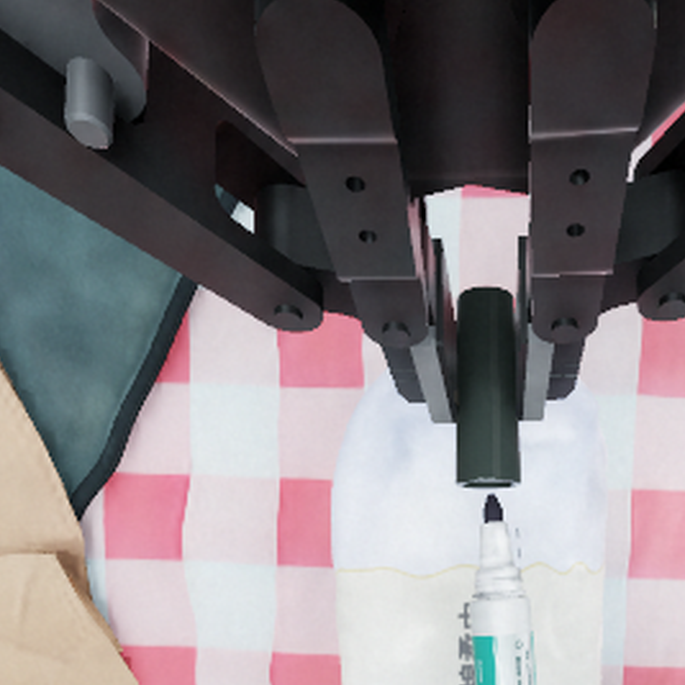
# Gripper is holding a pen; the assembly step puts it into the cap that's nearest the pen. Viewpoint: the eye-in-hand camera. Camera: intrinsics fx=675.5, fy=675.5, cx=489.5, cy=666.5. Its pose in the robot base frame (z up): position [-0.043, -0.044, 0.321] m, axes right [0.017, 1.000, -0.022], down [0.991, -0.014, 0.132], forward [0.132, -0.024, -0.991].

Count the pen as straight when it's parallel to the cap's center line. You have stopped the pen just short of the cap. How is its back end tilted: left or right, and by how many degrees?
Right, 3.6°
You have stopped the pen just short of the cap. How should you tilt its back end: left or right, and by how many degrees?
Left, 3.6°
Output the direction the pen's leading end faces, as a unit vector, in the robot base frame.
[-1.00, -0.06, -0.03]
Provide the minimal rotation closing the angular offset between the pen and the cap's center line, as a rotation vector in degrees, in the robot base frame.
[0, 2, -4]
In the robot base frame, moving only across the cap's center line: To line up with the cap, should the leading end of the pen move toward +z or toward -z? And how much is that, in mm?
Can't tell exactly from this view: somewhere between 2.0 mm -z and 17.0 mm +z. I'd look again from closer, or from another side.
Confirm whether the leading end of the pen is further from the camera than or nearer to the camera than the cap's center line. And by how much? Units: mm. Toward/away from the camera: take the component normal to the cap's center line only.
Can't tell exactly from this view: probably between 3.0 mm nearer and 17.0 mm further. A closer look or another angle would help.
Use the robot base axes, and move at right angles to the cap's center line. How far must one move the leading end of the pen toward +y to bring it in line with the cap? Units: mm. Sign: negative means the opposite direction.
-0.6
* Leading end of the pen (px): (491, 493)
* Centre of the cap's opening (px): (488, 485)
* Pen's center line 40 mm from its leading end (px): (503, 650)
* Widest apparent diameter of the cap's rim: 52 px
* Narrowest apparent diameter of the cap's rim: 7 px
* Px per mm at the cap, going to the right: 4.1
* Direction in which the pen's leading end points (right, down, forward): [-0.08, -0.99, -0.10]
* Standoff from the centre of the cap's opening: 1.5 mm
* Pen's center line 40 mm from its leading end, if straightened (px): (493, 650)
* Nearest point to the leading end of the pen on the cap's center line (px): (488, 491)
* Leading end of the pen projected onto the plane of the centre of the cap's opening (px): (491, 487)
